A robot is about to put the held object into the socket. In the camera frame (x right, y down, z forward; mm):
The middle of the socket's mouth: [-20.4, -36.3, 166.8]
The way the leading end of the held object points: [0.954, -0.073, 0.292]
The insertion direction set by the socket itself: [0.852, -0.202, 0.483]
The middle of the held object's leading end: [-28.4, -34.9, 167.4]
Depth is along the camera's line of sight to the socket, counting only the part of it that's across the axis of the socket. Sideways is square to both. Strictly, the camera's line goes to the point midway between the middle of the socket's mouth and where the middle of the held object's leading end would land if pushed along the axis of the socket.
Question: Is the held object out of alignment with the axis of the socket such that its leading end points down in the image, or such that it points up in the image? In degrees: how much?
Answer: 5° down
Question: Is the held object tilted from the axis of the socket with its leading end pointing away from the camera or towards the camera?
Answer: Towards
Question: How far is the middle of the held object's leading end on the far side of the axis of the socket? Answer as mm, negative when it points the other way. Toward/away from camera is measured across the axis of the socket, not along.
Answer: 4
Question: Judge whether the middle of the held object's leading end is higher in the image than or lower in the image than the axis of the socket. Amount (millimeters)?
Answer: 1 mm lower
